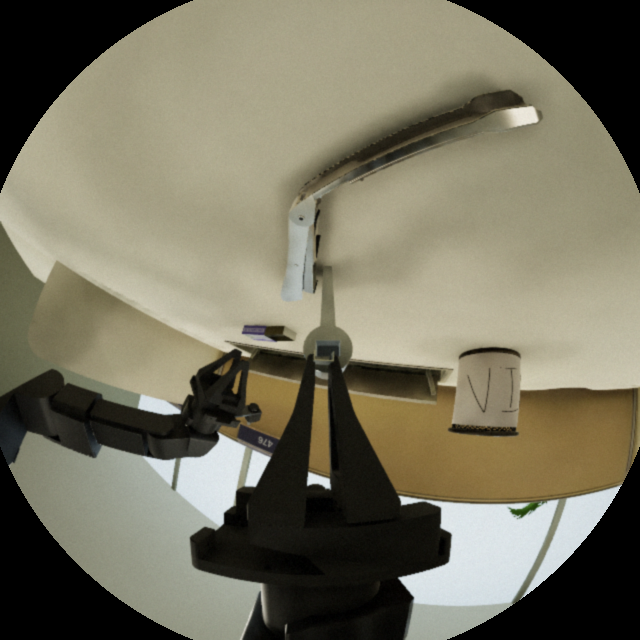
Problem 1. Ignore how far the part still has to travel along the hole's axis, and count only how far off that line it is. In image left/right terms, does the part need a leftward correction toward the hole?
No
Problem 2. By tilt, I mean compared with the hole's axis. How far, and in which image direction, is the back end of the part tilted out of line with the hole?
3.4° to the right
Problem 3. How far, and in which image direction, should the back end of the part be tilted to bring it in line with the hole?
3.4° to the left
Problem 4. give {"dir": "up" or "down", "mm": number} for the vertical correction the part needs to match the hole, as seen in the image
{"dir": "up", "mm": 7.1}
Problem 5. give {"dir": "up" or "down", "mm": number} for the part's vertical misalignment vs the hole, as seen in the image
{"dir": "down", "mm": 7.1}
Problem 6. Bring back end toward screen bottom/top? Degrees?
Toward screen top, 5.4°
